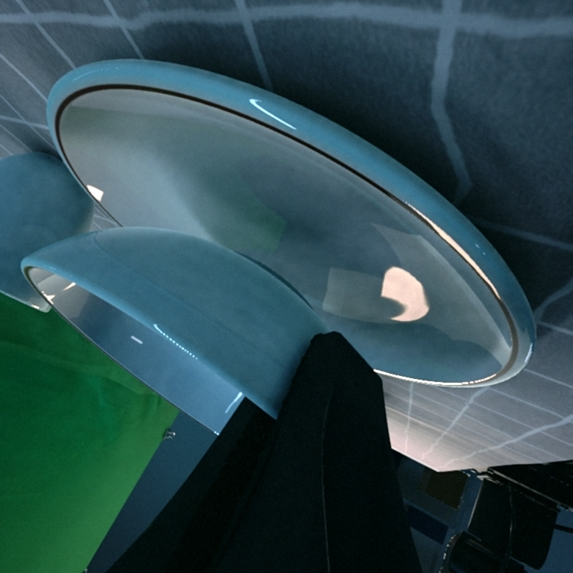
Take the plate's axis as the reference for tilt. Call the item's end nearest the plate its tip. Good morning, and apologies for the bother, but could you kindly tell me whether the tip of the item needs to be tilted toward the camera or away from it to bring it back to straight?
Toward

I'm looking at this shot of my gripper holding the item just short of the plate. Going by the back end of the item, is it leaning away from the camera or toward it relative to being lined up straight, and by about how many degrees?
Toward the camera, 10°

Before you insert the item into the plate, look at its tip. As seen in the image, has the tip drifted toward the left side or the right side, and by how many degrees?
The right side, 7 degrees
